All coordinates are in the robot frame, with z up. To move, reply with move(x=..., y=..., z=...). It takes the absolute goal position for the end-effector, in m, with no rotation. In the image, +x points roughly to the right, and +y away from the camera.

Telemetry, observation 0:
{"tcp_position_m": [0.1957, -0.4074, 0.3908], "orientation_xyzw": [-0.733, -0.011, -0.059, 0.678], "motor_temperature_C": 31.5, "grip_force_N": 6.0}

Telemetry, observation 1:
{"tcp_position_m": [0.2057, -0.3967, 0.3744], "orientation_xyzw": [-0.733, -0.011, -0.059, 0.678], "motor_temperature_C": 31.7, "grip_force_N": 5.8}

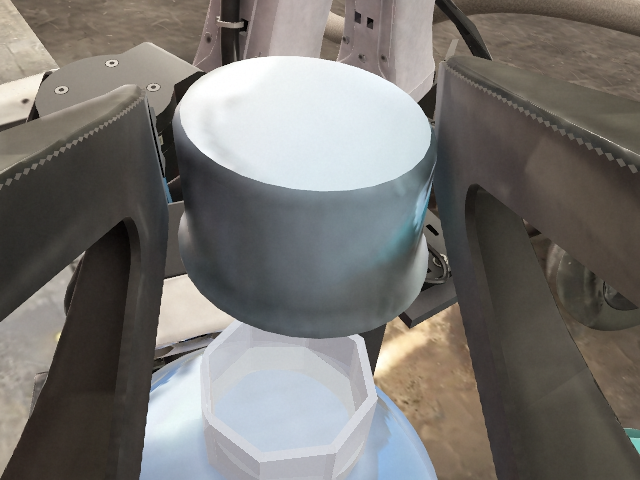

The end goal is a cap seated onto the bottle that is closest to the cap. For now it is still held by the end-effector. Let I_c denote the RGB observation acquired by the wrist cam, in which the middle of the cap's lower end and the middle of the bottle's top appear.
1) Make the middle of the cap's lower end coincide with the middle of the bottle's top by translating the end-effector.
move(x=0.2039, y=-0.4041, z=0.3525)
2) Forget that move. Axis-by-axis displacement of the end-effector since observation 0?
[0.0100, 0.0107, -0.0164]
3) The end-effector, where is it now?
[0.2057, -0.3967, 0.3744]
